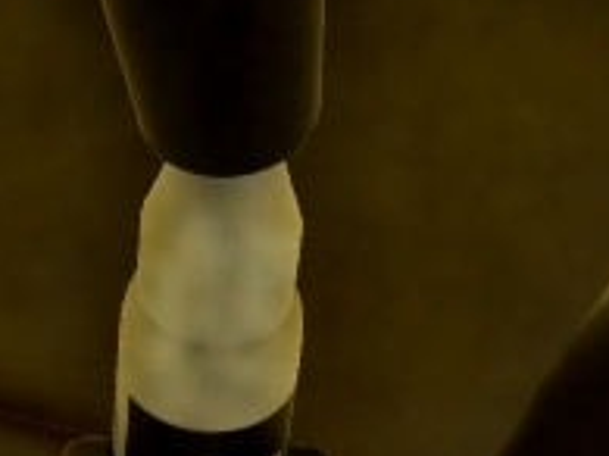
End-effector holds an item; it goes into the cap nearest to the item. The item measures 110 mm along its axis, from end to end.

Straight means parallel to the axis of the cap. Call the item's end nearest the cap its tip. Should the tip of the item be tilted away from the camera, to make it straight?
No
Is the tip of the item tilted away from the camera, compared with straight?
Yes
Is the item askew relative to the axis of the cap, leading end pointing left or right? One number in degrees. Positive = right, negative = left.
10
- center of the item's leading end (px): (230, 135)
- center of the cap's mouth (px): (229, 112)
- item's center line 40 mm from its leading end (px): (200, 441)
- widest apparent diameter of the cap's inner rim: 174 px
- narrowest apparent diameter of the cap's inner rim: 121 px
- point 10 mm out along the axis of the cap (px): (239, 192)
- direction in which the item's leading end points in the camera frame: [0.06, -0.74, -0.67]
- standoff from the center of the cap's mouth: 2 mm
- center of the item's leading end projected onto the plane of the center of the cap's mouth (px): (227, 115)
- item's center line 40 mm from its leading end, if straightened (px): (266, 412)
